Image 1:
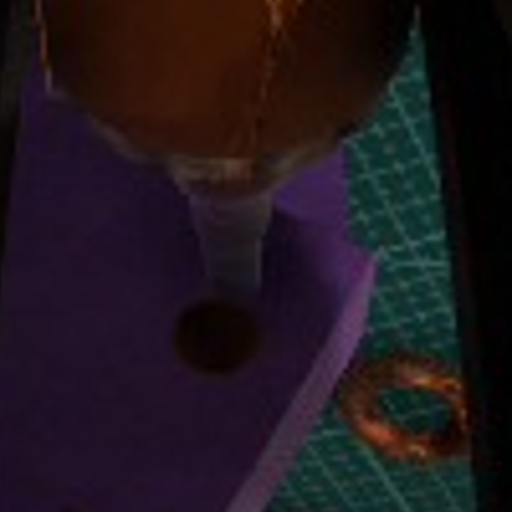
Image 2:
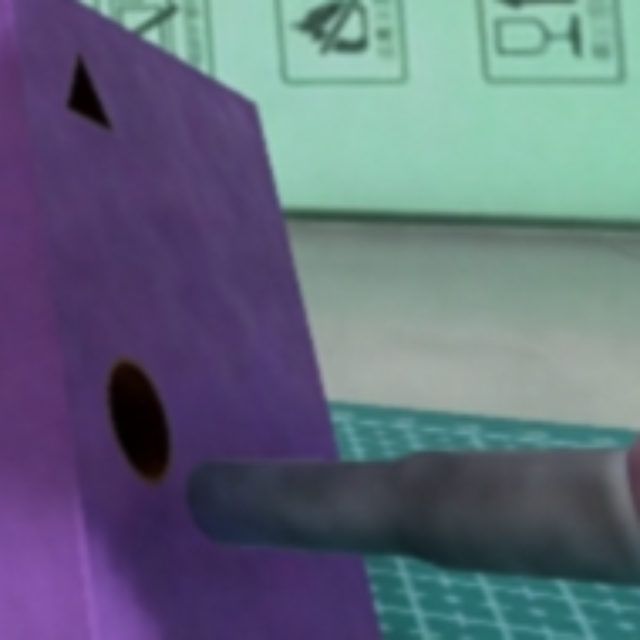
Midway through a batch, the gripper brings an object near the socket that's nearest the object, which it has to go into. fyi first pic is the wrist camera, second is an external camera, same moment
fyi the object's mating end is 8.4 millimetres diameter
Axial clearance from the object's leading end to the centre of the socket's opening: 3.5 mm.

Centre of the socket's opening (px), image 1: x=216, y=336
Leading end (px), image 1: x=233, y=279
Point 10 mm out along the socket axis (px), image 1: x=213, y=308
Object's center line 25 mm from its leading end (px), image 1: x=230, y=185
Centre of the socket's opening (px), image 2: x=139, y=419
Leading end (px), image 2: x=200, y=501
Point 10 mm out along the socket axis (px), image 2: x=257, y=412
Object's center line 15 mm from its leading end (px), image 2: x=403, y=508
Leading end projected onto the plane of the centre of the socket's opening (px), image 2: x=159, y=502
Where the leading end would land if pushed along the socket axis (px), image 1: x=233, y=289
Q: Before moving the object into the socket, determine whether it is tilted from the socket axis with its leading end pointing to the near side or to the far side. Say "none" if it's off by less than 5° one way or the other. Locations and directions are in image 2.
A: none
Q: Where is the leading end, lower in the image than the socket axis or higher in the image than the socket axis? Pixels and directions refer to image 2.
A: Lower
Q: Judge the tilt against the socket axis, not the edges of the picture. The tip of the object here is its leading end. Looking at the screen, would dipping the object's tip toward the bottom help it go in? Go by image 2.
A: Yes
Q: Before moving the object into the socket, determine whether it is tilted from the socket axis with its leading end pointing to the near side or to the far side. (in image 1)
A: Near side
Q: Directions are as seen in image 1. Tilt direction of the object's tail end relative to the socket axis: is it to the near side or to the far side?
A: Far side
